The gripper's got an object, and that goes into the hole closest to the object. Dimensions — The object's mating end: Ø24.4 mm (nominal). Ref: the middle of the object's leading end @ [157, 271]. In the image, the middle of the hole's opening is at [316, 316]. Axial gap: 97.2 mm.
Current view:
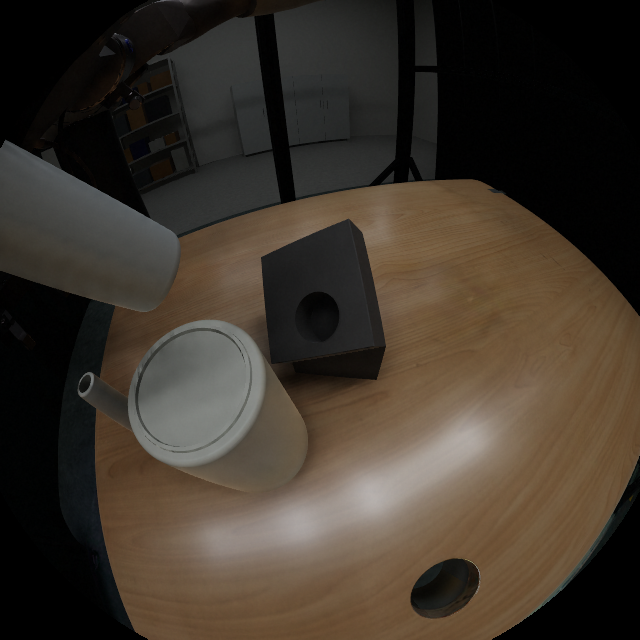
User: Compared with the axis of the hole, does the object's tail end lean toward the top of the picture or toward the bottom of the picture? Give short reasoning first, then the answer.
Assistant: Leading end at [157, 271]
20 mm back along its center line: [98, 247]
If it were straight, that would be at [93, 257]
The difference has a component of 10.3 px toward the top of the picture
At about 4.08 px/mm, that's 10.3 / 4.08 = 2.5 mm
Its tail end leans asin(2.5 / 20) = 7° that way, so its leading end points toward the bottom of the picture
So: up

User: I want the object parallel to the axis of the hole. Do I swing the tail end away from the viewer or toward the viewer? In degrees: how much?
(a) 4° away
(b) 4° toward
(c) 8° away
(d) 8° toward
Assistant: c

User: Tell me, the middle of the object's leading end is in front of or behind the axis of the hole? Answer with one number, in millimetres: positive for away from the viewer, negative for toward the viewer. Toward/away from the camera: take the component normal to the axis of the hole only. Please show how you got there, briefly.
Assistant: Leading end at [157, 271], hole at [316, 316]
Gap along the axis ≈ 97.2 mm
Pushed straight in, it lands at [324, 311]
Its miss has a component of 6.8 px toward the viewer
Scale that way ≈ 1.48 px/mm
Offset = 6.8 / 1.48 = 4.6 mm
So: -4.6
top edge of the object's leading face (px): [171, 233]
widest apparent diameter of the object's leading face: 84 px
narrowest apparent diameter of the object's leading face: 38 px
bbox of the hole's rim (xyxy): [295, 291, 339, 342]
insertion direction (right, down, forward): [0.50, 0.09, 0.86]
